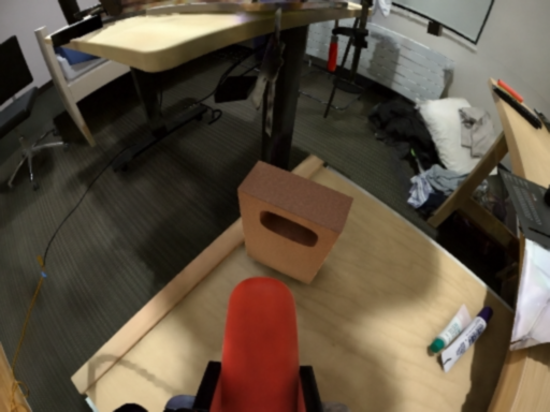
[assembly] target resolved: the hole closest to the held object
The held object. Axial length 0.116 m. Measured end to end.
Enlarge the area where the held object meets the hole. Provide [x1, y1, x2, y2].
[100, 142, 370, 412]
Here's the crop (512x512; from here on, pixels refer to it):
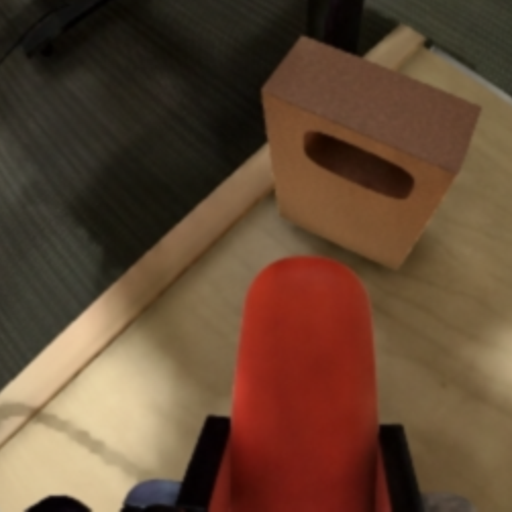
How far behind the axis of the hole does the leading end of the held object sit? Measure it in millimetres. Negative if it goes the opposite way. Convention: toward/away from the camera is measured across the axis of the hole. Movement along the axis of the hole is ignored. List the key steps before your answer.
Leading end at [309, 257], hole at [356, 166]
Gap along the axis ≈ 29.8 mm
Pushed straight in, it lands at [354, 173]
Its miss has a component of 7.1 px away from the viewer
Scale that way ≈ 1.54 px/mm
Offset = 7.1 / 1.54 = 4.6 mm
Answer: 4.6
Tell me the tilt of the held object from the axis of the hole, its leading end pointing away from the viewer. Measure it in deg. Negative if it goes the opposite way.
-8
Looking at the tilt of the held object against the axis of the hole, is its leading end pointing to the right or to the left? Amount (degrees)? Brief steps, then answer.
Leading end at [309, 257]
50 mm back along its center line: [304, 433]
If it were straight, that would be at [220, 415]
The difference has a component of 83.8 px to the right
At about 3.84 px/mm, that's 83.8 / 3.84 = 21.8 mm
Its back end leans asin(21.8 / 50) = 26° that way, so its leading end points to the left
Answer: Left, 26°
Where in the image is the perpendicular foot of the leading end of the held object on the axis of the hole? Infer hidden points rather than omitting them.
[310, 252]
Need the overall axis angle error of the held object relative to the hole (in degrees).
27°
